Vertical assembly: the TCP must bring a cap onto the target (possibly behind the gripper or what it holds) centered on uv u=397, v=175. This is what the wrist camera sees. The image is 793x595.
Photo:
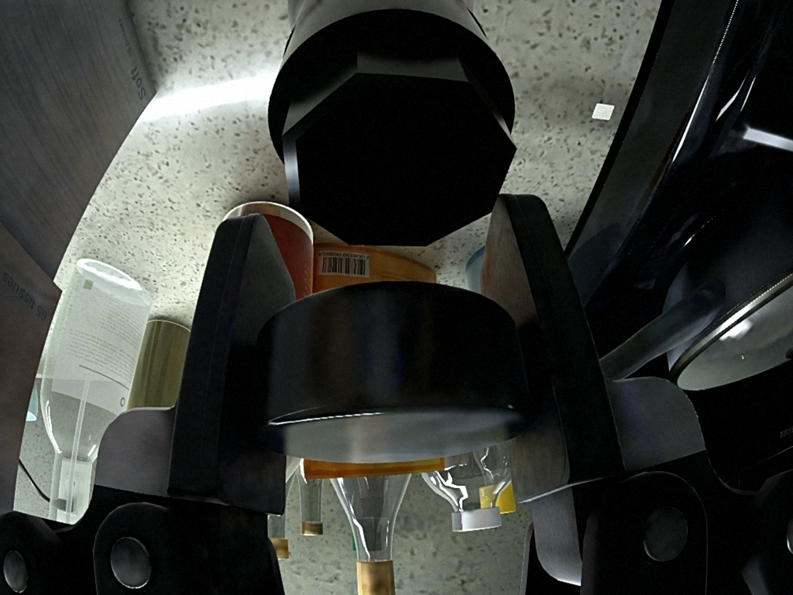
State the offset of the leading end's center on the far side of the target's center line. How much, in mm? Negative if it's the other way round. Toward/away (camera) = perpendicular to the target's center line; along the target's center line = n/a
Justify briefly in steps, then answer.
Leading end at (387, 347), target at (397, 175)
Gap along the axis ≈ 13.5 mm
Pushed straight on, it lands at (382, 261)
Its miss has a component of 84.5 px farther from the camera
Scale that way ≈ 5.24 px/mm
Offset = 84.5 / 5.24 = 16.1 mm
So: +16.1
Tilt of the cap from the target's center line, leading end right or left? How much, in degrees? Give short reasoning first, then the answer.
Leading end at (387, 347)
10 mm back along its center line: (391, 425)
If it were straight, that would be at (391, 425)
The difference has a component of 0.2 px left
At about 8.58 px/mm, that's 0.2 / 8.58 = 0.0 mm
Its tail end leans asin(0.0 / 10) = 0° that way
So: 0 degrees
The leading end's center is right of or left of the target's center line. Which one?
Left
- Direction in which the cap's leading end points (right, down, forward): [-0.06, -0.86, 0.51]
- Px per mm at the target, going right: 8.9
